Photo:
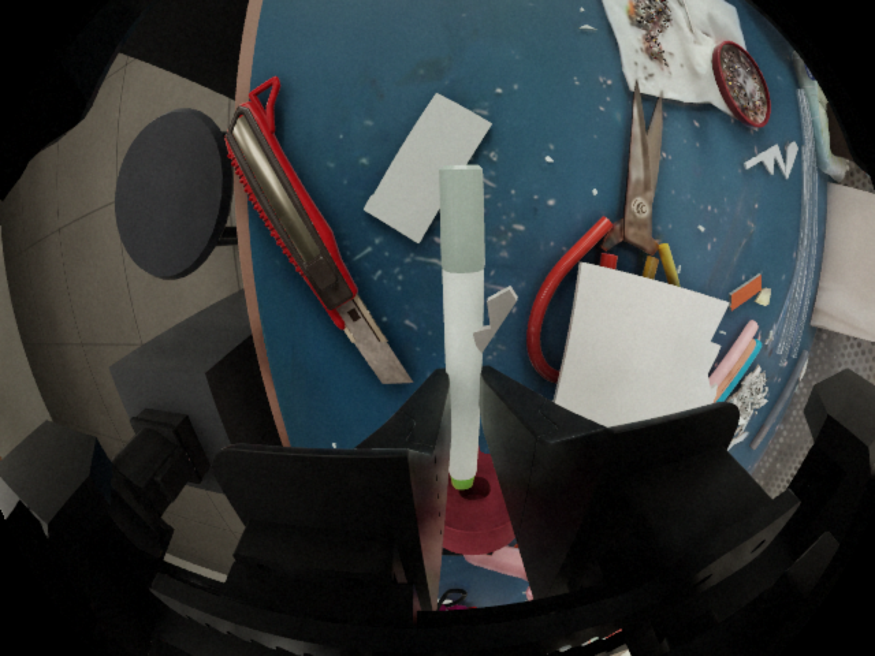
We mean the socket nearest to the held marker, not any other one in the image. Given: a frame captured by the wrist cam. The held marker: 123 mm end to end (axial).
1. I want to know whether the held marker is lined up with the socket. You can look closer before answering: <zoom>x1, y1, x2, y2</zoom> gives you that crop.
<zoom>380, 390, 520, 530</zoom>
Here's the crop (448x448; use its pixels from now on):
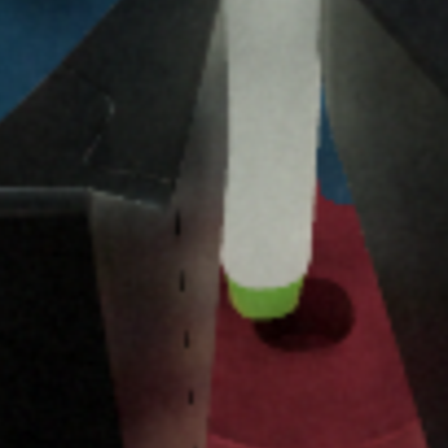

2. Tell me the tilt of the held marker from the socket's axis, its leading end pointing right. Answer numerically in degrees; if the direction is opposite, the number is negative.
-1

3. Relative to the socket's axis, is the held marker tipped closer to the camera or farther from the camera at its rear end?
Closer

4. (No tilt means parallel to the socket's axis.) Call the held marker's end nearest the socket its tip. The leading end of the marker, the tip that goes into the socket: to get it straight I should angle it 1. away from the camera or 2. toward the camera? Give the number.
2

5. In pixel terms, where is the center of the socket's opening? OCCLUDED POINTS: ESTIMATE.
(302, 313)

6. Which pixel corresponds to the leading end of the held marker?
(264, 295)

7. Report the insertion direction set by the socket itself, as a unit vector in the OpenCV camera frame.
[0.06, 0.93, 0.35]

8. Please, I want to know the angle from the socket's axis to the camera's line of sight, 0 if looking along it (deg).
41

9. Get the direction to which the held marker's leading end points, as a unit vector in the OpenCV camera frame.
[0.04, 0.88, 0.47]

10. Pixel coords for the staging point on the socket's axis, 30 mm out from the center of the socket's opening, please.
(304, 156)

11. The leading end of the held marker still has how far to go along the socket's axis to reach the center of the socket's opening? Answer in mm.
4.2 mm

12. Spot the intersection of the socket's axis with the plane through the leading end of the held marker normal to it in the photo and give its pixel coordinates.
(302, 293)

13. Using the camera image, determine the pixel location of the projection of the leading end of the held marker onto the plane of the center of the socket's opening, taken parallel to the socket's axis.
(264, 315)
